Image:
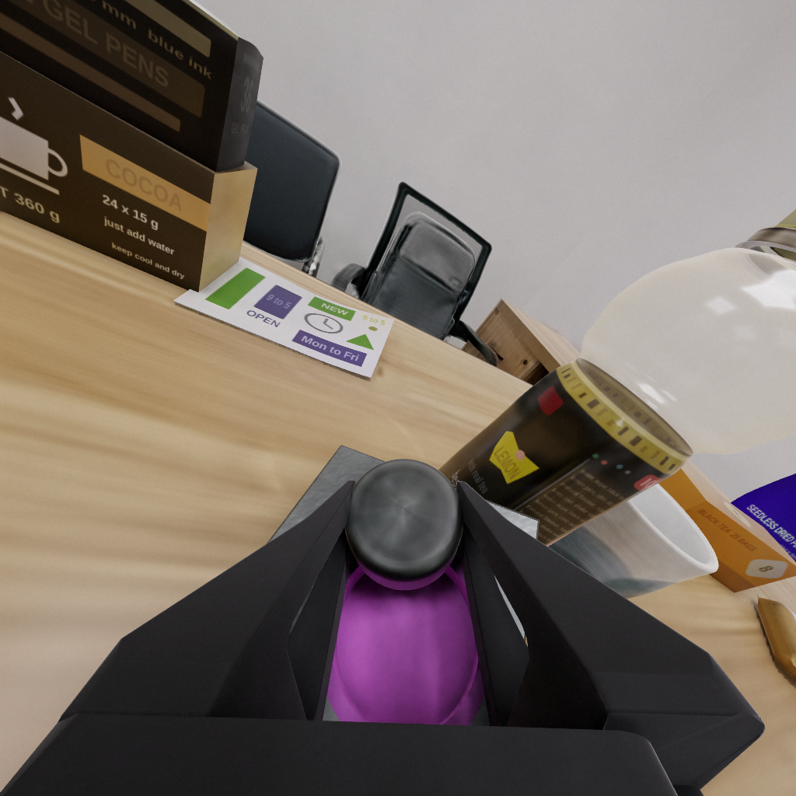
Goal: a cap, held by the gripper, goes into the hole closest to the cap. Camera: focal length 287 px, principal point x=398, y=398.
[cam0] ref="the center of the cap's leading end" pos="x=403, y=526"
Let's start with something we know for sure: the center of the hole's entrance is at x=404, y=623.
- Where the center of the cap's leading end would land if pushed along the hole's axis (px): x=404, y=529
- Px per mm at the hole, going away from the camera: 4.0

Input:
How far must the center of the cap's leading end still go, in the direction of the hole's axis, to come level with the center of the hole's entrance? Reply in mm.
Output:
Can't tell exactly from nearly end-on: probably 0 to 12 mm. A look from the side would settle it.
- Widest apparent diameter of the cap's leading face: 115 px
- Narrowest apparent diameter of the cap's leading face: 109 px

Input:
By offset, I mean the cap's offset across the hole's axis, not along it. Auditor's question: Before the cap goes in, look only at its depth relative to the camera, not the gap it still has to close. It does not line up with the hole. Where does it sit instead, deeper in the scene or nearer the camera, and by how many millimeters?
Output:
Deeper in the scene, 29.4 mm

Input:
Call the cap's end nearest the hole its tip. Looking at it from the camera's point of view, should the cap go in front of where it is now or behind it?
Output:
front

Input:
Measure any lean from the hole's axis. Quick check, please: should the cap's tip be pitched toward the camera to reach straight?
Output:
Yes

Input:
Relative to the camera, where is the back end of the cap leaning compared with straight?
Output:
Toward the camera
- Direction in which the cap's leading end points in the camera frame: [0.02, 0.68, 0.74]
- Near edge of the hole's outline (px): x=411, y=736
